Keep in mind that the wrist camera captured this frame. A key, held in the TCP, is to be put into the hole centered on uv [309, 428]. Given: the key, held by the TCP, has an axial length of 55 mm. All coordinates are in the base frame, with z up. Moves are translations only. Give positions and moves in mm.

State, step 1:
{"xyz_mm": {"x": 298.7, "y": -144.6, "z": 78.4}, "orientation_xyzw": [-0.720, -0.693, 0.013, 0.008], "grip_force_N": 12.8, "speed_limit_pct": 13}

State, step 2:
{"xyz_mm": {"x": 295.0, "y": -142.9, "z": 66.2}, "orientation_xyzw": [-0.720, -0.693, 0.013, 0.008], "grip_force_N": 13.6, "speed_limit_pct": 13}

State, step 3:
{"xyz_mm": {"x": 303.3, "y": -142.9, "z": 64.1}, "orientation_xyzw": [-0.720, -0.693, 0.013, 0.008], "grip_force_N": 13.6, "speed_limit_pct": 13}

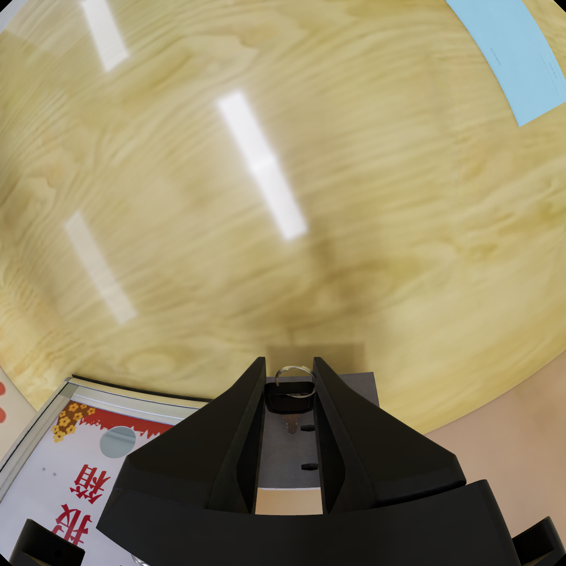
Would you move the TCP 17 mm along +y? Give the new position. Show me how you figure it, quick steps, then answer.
Now at {"x": 303.3, "y": -142.9, "z": 64.1}
Move by {"x": 0.0, "y": 17.0, "z": 0.0}
x: 303.3 + 0.0 = 303.3
y: -142.9 + 17.0 = -125.9
z: 64.1 + 0.0 = 64.1
Answer: {"x": 303.3, "y": -125.9, "z": 64.1}
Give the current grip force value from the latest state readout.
13.6 N
